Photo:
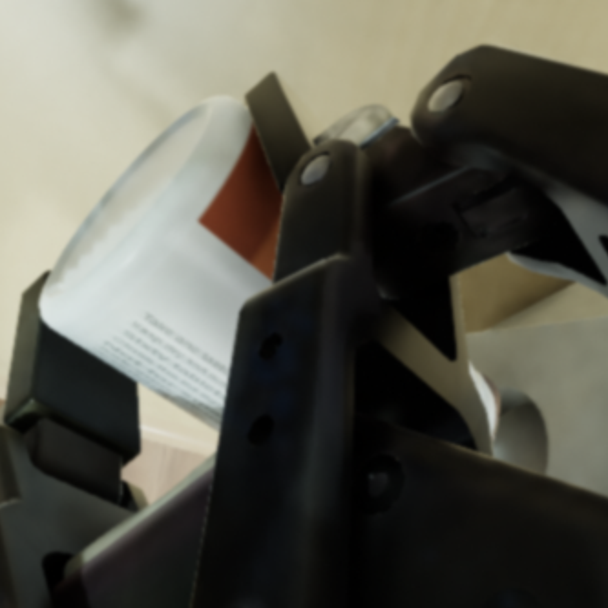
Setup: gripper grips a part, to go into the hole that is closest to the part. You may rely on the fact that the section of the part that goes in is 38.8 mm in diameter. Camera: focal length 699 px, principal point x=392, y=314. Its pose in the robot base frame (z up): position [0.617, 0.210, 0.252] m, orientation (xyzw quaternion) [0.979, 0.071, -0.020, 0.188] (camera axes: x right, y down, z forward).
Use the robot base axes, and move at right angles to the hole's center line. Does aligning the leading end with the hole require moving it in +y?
No
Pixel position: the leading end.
x=435, y=437
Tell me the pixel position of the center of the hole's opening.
x=485, y=462
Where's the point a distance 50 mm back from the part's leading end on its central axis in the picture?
x=282, y=318
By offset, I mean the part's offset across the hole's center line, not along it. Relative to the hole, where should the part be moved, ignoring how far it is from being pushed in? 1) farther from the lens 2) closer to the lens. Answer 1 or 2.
1
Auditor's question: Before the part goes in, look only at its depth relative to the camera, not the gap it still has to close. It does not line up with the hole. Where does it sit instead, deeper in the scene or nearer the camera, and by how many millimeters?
Nearer the camera, 3.0 mm
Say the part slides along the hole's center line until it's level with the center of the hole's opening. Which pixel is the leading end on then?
x=495, y=459
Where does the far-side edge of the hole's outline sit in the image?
x=438, y=444
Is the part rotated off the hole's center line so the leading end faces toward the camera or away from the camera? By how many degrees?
Away, 3°
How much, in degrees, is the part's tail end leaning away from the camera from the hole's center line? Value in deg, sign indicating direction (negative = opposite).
-3
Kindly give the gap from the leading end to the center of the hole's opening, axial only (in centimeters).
2.04 cm
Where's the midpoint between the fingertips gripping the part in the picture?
x=181, y=210
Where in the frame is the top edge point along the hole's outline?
x=510, y=386
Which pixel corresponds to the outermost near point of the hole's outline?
x=543, y=483
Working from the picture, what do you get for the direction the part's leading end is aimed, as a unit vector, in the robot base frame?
[0.71, -0.63, -0.31]
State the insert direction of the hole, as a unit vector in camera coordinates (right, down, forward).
[0.77, 0.37, 0.52]
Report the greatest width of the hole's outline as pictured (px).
162 px
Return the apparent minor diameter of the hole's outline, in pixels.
111 px
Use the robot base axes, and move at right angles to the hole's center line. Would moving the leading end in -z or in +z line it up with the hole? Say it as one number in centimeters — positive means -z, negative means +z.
0.16
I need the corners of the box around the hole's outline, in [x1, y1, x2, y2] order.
[431, 386, 548, 544]
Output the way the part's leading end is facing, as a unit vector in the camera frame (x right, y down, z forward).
[0.64, 0.57, 0.51]
